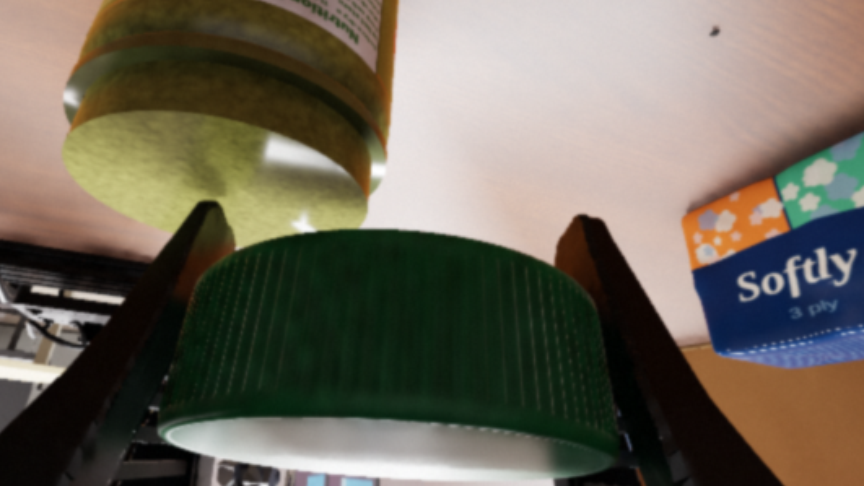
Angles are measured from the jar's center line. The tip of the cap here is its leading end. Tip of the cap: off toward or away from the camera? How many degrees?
Away, 8°
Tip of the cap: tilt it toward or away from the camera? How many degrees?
Toward, 8°
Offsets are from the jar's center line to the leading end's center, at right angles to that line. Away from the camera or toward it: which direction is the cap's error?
Toward the camera.
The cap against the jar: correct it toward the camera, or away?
away
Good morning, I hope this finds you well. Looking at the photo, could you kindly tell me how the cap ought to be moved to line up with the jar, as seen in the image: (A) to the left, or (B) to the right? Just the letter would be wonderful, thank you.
A
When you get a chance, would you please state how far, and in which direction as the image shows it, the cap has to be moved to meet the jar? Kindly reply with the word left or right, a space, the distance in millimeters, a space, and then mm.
left 34.4 mm
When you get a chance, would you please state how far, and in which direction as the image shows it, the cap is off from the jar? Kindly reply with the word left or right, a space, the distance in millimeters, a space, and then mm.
right 34.4 mm
